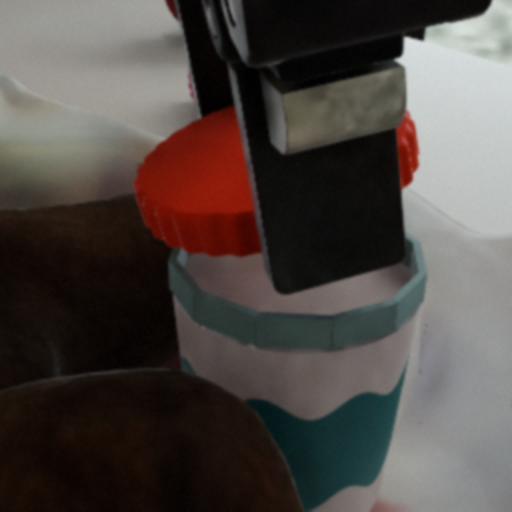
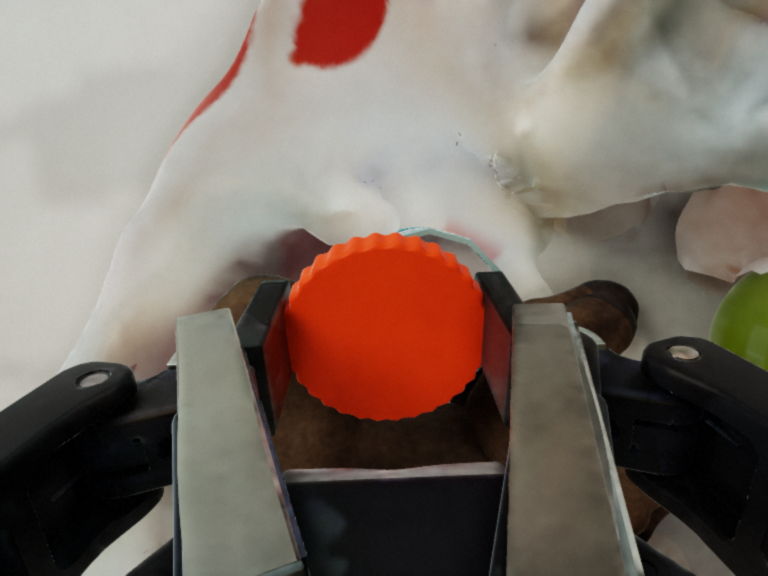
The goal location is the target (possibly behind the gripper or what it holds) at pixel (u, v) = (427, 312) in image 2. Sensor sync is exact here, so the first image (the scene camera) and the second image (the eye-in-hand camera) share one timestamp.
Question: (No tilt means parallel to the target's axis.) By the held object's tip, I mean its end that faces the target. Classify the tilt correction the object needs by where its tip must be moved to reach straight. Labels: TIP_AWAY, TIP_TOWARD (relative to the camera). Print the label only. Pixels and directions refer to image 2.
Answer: TIP_AWAY
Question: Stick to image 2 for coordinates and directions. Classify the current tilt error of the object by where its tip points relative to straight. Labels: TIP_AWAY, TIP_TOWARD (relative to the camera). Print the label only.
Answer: TIP_TOWARD
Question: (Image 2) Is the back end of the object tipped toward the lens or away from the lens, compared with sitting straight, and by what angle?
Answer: Away from the lens, 15°
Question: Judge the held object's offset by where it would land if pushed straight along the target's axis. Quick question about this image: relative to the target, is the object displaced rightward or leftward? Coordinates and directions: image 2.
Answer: It's displaced leftward.
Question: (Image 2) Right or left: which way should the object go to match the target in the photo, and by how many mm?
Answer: Right, 11.6 mm
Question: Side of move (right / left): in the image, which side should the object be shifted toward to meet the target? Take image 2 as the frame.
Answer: Right
